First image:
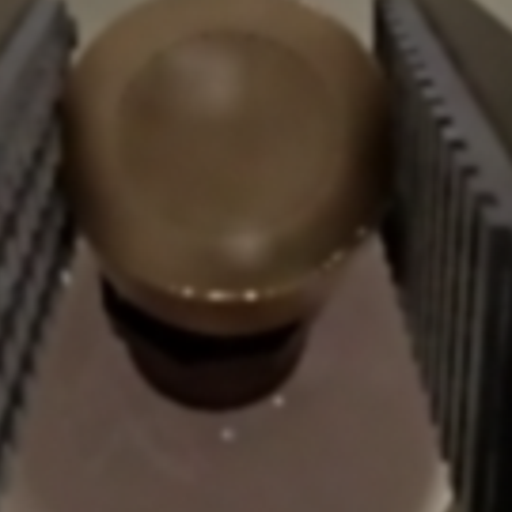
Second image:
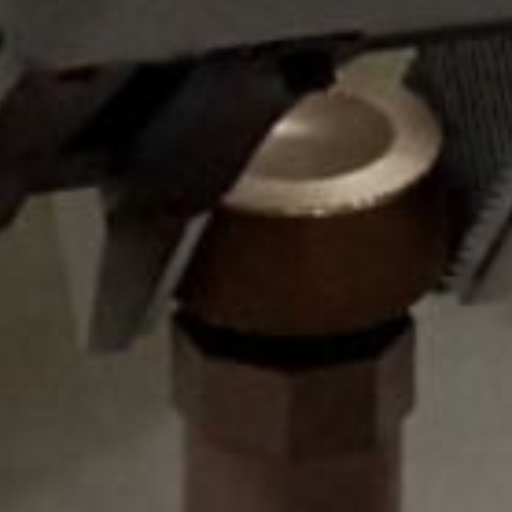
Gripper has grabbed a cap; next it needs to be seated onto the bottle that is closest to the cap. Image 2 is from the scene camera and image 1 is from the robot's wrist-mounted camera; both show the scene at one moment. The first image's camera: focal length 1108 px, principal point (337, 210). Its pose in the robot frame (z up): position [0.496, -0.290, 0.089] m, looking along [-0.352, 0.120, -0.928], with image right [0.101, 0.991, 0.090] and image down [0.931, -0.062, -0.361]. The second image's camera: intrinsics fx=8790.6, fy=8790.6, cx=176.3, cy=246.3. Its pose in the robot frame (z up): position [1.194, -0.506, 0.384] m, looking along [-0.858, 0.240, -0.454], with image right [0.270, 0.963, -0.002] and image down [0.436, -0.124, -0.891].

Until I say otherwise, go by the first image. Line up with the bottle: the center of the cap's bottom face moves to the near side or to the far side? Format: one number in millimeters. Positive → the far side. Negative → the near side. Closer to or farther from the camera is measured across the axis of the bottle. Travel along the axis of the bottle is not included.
-5
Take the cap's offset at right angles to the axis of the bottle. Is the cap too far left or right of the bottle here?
right
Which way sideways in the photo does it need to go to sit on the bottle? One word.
left
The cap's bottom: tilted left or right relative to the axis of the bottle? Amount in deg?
Right, 1°
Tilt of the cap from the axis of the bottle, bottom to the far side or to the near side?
Far side
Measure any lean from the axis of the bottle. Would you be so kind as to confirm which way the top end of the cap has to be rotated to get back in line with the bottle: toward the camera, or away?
Away
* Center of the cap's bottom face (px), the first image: (231, 188)
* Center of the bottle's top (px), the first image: (214, 247)
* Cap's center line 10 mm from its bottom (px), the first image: (229, 150)
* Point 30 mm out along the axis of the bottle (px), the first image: (208, 110)
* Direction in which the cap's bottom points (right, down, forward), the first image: [-0.07, 0.31, 0.95]
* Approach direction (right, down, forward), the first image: [-0.09, 0.36, 0.93]
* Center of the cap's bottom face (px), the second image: (298, 262)
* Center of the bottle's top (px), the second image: (292, 317)
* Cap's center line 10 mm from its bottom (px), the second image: (298, 174)
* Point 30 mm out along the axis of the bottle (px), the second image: (294, 41)
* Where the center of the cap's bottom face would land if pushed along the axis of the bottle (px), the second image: (298, 293)
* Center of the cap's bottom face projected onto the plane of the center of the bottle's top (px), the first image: (231, 201)
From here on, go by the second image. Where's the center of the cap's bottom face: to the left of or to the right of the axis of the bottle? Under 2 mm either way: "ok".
ok
